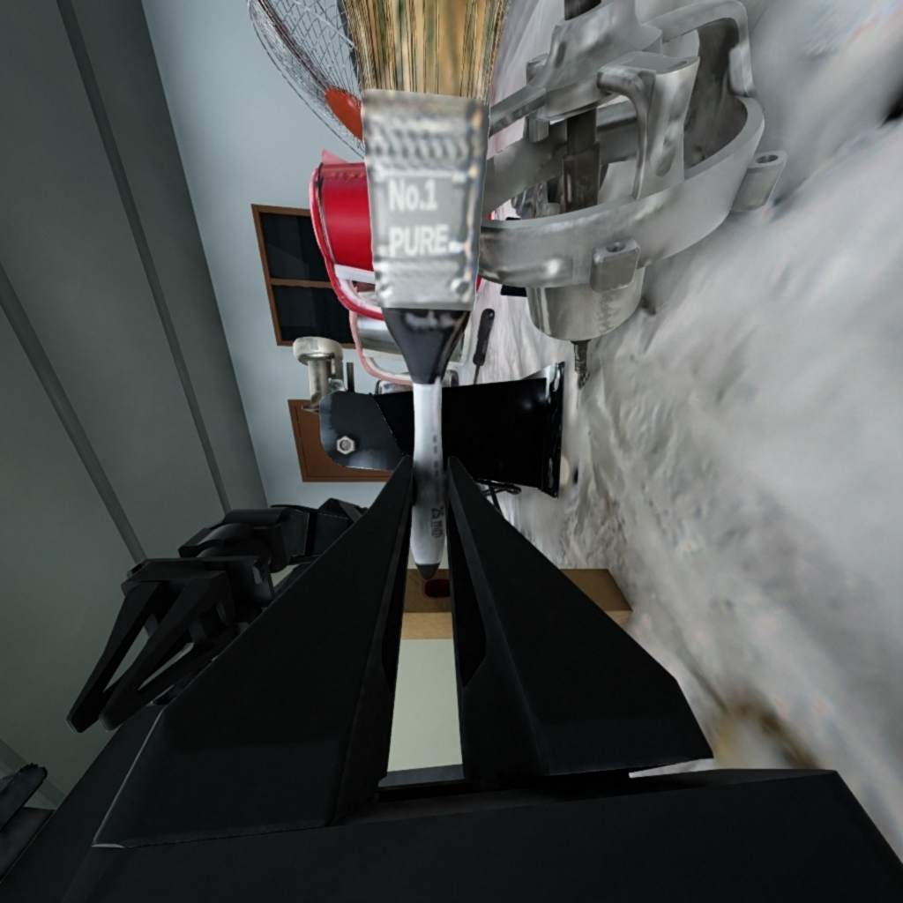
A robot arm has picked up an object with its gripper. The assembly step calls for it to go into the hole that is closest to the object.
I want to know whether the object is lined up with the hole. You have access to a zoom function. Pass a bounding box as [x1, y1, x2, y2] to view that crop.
[360, 490, 500, 630]
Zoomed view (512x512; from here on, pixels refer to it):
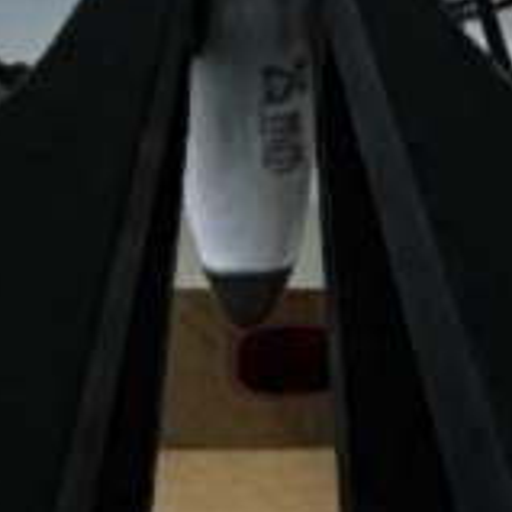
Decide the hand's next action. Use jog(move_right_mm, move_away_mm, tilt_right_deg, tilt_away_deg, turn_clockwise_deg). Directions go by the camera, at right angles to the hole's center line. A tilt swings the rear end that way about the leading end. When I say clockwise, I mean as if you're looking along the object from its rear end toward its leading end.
jog(5.4, -3.1, 2, 0, 0)
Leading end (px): x=249, y=318
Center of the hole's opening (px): x=291, y=359
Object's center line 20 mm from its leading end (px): x=245, y=208
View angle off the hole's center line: 33.2°
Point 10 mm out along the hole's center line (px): x=294, y=308
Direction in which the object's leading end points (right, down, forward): [-0.02, 0.86, 0.51]
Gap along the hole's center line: 3.6 mm
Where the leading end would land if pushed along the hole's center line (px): x=249, y=336
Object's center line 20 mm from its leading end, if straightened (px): x=252, y=208
